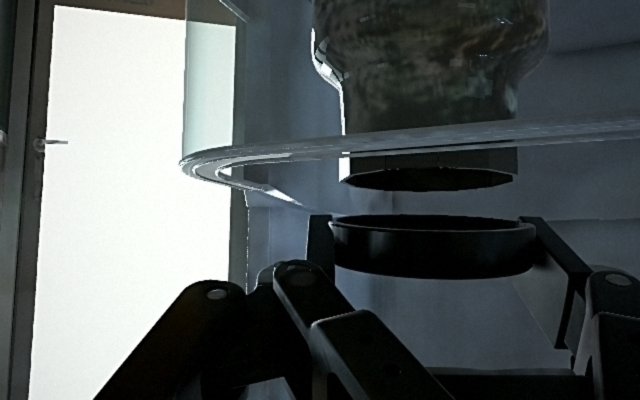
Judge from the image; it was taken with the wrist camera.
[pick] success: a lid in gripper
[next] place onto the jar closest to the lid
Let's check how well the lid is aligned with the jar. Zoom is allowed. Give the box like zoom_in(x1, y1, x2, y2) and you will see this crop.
zoom_in(240, 60, 580, 400)
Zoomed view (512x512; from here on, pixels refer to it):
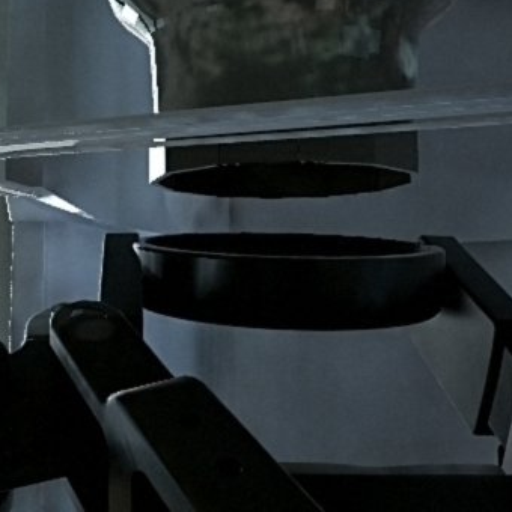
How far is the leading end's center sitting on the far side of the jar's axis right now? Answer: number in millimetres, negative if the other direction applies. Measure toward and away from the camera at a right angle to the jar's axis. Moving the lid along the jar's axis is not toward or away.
-3
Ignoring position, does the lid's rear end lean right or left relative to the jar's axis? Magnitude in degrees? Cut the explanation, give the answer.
left, 1°
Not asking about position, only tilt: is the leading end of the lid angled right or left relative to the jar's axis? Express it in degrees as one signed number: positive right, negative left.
+1
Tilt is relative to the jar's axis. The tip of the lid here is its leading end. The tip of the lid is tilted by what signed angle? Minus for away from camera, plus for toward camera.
+8°
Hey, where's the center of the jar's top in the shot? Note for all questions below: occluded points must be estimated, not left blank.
(281, 184)
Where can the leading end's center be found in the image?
(282, 242)
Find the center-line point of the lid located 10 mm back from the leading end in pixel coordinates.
(281, 294)
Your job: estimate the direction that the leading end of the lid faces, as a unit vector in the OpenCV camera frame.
[0.01, -1.00, -0.05]
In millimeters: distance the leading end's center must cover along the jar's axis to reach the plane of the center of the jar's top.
12 mm
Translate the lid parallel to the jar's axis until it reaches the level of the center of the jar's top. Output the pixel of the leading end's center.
(282, 182)
